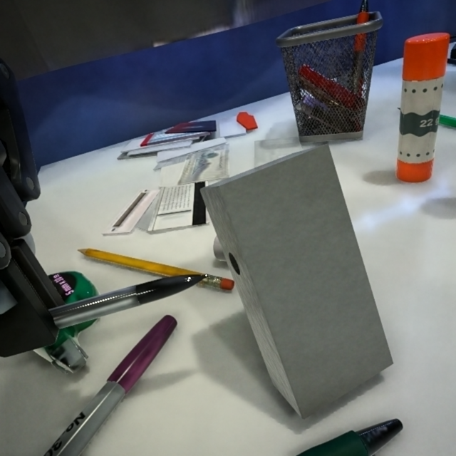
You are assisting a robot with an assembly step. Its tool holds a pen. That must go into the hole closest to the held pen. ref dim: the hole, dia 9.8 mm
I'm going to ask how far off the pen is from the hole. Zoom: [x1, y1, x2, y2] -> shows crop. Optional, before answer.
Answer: [110, 200, 250, 340]
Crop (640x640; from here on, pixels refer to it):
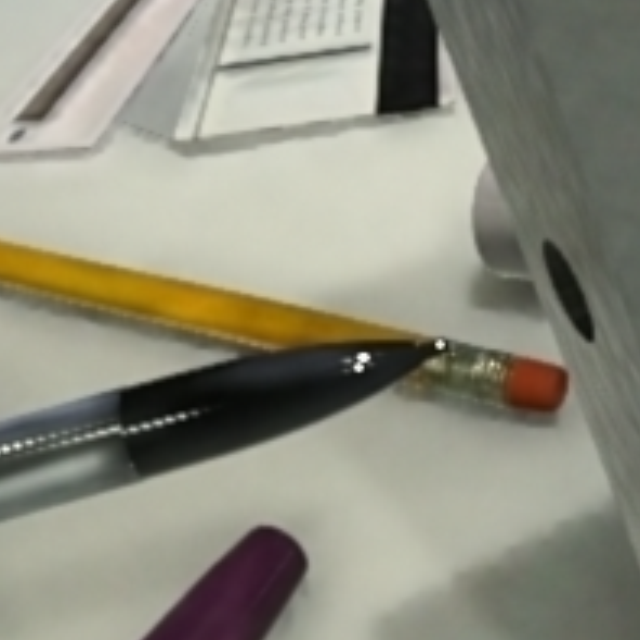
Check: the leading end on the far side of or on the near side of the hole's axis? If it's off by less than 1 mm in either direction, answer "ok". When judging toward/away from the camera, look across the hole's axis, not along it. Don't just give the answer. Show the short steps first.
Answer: Leading end at (449, 345), hole at (568, 291)
Gap along the axis ≈ 10.5 mm
Pushed straight in, it lands at (554, 296)
Its miss has a component of 14.5 px to the far side
Scale that way ≈ 2.54 px/mm
Offset = 14.5 / 2.54 = 5.7 mm
=> Far side
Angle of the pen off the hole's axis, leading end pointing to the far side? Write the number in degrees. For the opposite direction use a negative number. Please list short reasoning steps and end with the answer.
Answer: If it were straight, the pen would be seen about 81° from end-on
It's seen about 93° from end-on
Its back end leans 93 - 81 = 12° to the far side, so its leading end points to the near side
=> -12
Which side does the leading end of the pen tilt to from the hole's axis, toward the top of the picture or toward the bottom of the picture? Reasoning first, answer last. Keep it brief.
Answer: Leading end at (449, 345)
30 mm back along its center line: (119, 438)
If it were straight, that would be at (125, 494)
The difference has a component of 54.6 px toward the top of the picture
At about 11.76 px/mm, that's 54.6 / 11.76 = 4.6 mm
Its back end leans asin(4.6 / 30) = 9° that way, so its leading end points toward the bottom of the picture
=> Down
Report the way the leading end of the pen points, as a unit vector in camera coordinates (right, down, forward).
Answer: [0.96, -0.26, 0.04]
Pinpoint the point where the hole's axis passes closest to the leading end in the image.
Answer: (458, 341)
